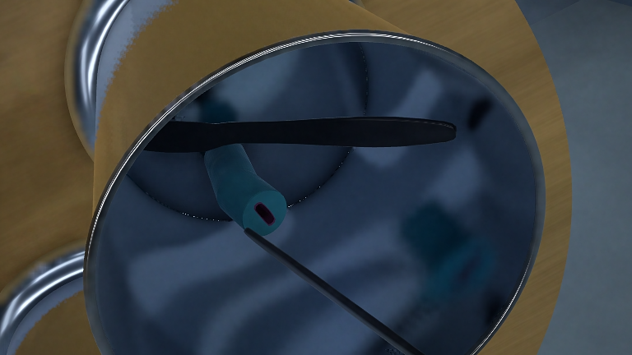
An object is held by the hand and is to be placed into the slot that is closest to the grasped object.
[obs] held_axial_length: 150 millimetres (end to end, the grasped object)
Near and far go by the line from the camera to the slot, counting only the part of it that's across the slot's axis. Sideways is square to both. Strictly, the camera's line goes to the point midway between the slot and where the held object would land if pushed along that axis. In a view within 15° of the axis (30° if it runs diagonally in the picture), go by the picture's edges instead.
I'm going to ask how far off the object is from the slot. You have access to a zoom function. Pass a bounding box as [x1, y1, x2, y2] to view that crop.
[160, 170, 340, 350]
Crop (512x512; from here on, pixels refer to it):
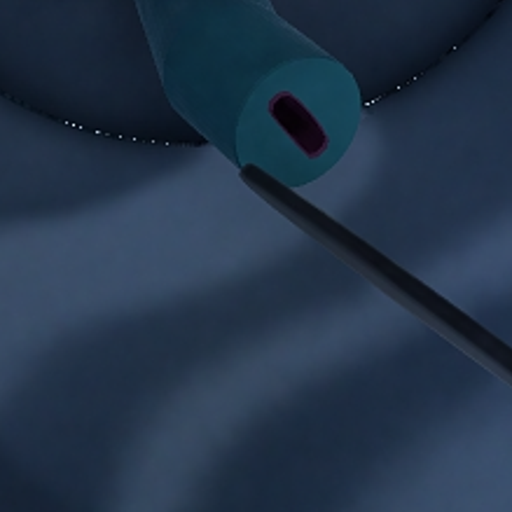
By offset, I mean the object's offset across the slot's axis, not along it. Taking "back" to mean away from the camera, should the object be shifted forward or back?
back
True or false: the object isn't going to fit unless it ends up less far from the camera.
False
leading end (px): [252, 176]
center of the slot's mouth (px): [299, 124]
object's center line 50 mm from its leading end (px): [482, 345]
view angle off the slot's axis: 40 deg
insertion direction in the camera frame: [-0.56, -0.37, 0.74]
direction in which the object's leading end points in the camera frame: [-0.59, -0.31, 0.74]
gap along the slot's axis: 10.3 mm
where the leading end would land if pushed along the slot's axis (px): [215, 143]
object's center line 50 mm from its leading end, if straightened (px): [467, 373]
